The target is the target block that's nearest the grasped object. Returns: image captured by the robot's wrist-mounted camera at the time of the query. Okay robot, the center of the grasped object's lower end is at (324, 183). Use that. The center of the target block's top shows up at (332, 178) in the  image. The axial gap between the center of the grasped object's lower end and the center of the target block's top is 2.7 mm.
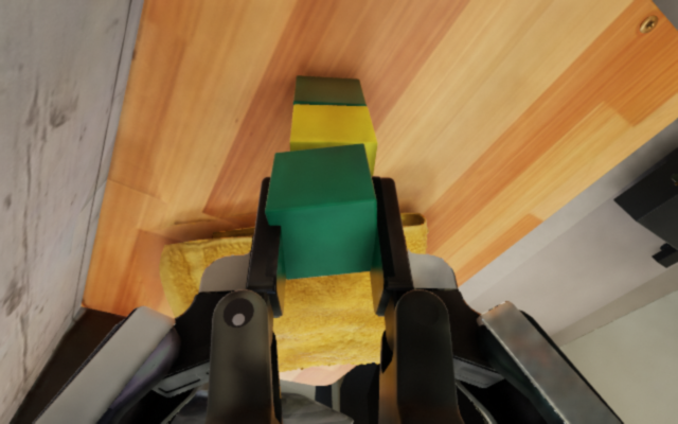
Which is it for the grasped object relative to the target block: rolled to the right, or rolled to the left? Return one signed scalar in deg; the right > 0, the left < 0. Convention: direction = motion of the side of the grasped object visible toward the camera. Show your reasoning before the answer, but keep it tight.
Across its leading end, its midline runs from (283, 187) to (366, 179)
Matched to the target block, that would run from (282, 183) to (365, 184)
So it's rolled about 8° to the left
Final answer: -8
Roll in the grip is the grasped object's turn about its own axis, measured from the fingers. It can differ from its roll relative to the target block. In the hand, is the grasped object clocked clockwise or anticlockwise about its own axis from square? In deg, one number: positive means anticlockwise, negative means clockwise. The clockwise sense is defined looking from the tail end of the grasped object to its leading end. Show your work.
Across its leading end, its midline runs from (283, 187) to (366, 179)
Square in the fingers, that would run from (282, 183) to (365, 183)
So it's rolled about 8° anticlockwise
Final answer: 8
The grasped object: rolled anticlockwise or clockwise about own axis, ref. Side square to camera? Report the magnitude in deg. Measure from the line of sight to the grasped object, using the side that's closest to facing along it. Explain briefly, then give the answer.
Across its leading end, its midline runs from (283, 187) to (366, 179)
Square to the camera, that would run from (282, 184) to (366, 182)
So it's rolled about 5° anticlockwise
Final answer: anticlockwise, 5°
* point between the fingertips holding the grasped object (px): (327, 198)
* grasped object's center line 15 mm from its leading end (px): (325, 211)
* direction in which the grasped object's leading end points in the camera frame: [-0.05, -0.66, 0.75]
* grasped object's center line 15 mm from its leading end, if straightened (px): (325, 211)
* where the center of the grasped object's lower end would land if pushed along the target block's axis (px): (324, 179)
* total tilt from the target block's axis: 0°
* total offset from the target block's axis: 2.9 mm
